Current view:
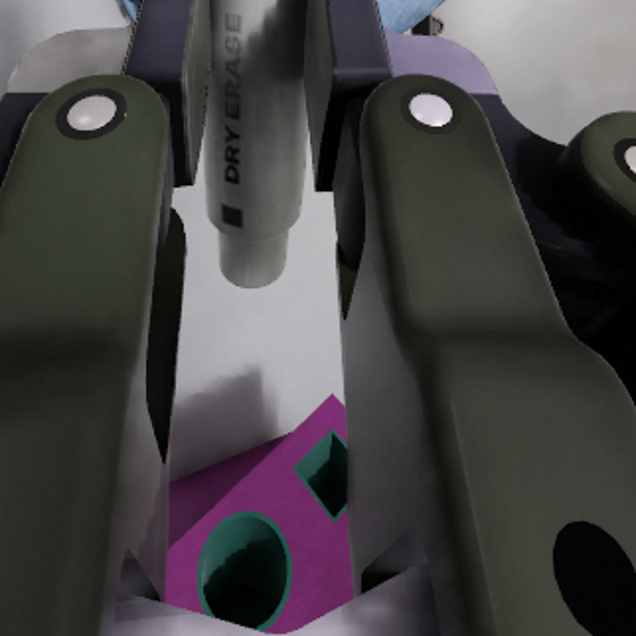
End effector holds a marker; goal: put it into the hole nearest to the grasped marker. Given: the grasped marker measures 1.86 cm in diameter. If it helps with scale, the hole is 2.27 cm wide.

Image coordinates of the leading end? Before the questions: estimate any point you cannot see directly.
x=252, y=263

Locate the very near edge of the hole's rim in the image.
x=241, y=630

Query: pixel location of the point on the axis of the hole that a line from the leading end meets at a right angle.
x=266, y=261

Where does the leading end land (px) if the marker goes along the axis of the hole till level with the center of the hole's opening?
x=234, y=572

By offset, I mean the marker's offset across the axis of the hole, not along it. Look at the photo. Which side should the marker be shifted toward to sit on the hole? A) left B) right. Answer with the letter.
B

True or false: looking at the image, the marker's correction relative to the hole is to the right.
True

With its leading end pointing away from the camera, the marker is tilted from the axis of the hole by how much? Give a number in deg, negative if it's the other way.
-1

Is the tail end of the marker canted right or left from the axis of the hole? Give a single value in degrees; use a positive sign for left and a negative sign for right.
1

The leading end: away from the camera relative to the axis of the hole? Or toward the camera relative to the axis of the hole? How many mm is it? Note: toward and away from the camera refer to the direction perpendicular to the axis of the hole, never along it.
Toward, 0.7 mm

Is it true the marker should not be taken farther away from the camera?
No
